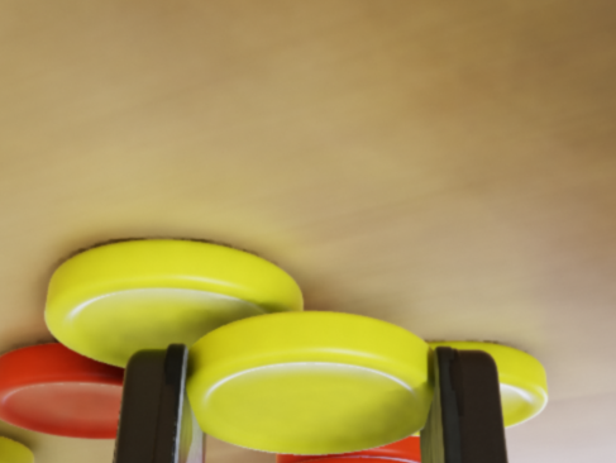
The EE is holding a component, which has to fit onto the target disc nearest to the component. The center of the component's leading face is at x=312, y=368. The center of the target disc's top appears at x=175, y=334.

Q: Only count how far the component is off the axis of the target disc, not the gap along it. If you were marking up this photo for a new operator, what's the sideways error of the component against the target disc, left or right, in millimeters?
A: Right, 17.1 mm
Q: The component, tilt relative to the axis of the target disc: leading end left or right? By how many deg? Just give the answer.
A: right, 0.5°
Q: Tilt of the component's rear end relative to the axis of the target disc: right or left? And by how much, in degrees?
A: left, 0.5°
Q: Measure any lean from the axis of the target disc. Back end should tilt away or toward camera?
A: away
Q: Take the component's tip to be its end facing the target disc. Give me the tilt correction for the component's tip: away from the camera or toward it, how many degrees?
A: Toward the camera, 4.9°
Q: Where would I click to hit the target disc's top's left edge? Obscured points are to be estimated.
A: x=44, y=329
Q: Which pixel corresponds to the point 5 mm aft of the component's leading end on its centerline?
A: x=311, y=406
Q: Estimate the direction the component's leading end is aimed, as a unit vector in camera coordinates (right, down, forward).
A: [-0.02, -0.83, 0.56]
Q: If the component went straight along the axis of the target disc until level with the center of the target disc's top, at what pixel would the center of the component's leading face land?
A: x=312, y=332
